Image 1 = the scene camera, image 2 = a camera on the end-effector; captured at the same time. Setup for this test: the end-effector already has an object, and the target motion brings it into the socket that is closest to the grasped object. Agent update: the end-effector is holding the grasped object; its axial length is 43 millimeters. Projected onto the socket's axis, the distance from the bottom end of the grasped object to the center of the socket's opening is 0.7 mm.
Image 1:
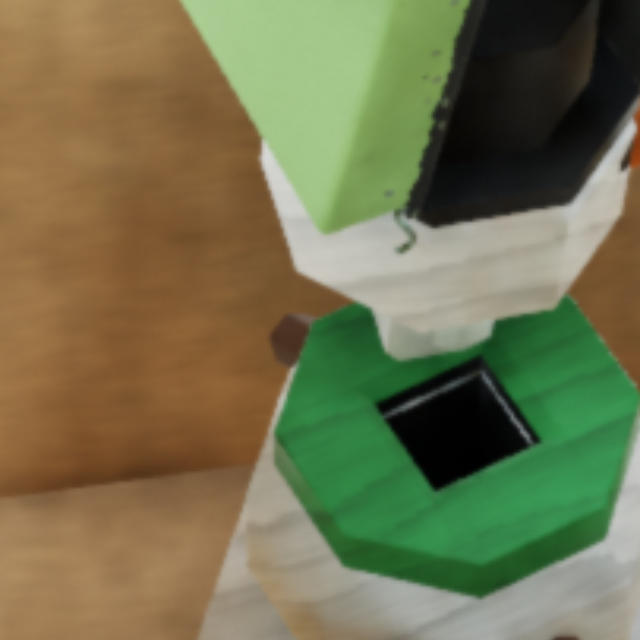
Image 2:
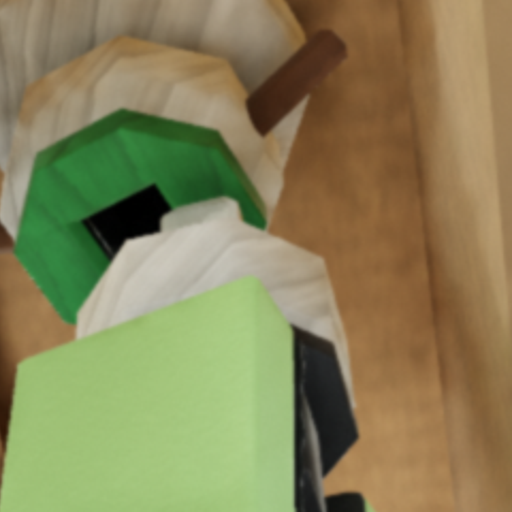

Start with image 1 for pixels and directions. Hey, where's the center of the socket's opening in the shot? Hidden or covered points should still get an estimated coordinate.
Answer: (458, 412)

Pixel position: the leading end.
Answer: (422, 326)

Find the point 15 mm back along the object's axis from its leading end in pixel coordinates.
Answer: (438, 203)

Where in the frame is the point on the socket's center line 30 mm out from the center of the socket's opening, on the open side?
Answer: (461, 161)

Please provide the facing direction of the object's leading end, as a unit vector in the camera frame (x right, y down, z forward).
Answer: [-0.08, 0.56, 0.83]

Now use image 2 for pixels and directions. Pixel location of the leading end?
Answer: (207, 221)

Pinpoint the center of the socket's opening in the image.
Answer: (139, 239)

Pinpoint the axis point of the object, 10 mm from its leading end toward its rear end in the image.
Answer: (210, 280)

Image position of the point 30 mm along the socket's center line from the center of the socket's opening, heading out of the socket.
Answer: (137, 414)

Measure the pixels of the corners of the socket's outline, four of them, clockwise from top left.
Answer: (71, 225), (156, 181), (206, 254), (122, 295)

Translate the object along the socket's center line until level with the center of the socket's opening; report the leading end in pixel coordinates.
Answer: (207, 217)

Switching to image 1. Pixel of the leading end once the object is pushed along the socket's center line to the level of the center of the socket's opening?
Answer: (421, 332)

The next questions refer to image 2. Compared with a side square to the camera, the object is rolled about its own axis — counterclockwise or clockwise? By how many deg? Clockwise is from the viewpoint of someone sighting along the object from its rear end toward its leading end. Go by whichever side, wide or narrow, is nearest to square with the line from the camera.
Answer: 13.2 degrees counterclockwise

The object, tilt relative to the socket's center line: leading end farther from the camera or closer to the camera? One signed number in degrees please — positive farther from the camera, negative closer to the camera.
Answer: -4.5

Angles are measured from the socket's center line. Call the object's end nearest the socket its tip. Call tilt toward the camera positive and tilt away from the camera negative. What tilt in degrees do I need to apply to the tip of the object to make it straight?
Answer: -4.5°

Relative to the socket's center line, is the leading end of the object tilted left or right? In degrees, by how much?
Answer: 0.1 degrees right

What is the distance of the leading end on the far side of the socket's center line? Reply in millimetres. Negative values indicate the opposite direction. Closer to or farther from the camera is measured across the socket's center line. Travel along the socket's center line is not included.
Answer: -2.6

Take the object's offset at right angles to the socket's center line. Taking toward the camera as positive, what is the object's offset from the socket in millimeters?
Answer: 2.6 mm

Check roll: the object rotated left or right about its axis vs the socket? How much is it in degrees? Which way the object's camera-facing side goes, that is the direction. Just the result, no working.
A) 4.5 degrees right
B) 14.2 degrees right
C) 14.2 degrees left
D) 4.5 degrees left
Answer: B

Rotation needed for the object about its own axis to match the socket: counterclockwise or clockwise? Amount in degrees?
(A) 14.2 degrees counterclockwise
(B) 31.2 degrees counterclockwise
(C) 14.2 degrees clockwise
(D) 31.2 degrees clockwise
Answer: A

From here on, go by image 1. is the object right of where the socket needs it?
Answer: no

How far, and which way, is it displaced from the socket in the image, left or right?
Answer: 2.7 mm left
